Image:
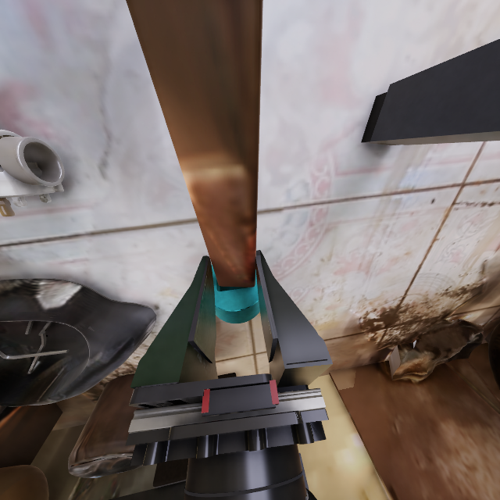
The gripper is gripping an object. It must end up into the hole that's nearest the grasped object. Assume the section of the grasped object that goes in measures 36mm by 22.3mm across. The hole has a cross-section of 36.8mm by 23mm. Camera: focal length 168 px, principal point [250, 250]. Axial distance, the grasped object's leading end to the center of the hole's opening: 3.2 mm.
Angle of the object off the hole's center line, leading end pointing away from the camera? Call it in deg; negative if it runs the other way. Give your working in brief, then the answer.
If it were straight, the object would be seen about 32° from end-on
It's seen about 30° from end-on
Its tail end leans 32 - 30 = 2° nearer to the camera, so its leading end points further from the camera
Answer: +2
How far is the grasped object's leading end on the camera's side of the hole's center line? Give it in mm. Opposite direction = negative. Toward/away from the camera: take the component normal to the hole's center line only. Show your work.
Leading end at [237, 276], hole at [234, 279]
Gap along the axis ≈ 3.2 mm
Pushed straight in, it lands at [237, 278]
Its miss has a component of 0.2 px further from the camera
Scale that way ≈ 0.86 px/mm
Offset = 0.2 / 0.86 = 0.2 mm
Answer: -0.2
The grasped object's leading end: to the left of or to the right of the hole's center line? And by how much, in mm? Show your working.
Leading end at [237, 276], hole at [234, 279]
Gap along the axis ≈ 3.2 mm
Pushed straight in, it lands at [237, 278]
Its miss has a component of 2.7 px to the right
Scale that way ≈ 1.0 px/mm
Offset = 2.7 / 1.0 = 2.7 mm
Answer: Right, 2.7 mm
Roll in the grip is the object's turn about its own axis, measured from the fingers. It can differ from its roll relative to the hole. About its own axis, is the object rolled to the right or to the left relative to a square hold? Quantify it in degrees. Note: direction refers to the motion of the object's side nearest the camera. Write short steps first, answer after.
Across its leading end, its midline runs from [219, 276] to [255, 277]
Square in the fingers, that would run from [219, 278] to [255, 275]
So it's rolled about 7° to the left
Answer: Left, 7°
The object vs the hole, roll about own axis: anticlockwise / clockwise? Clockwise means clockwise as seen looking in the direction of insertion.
Clockwise
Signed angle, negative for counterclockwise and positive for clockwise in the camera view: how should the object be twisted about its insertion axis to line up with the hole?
-10°
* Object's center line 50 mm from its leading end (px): [232, 243]
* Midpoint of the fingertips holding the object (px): [234, 263]
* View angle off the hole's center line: 31°
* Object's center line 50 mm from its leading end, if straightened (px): [232, 242]
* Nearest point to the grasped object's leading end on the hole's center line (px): [234, 277]
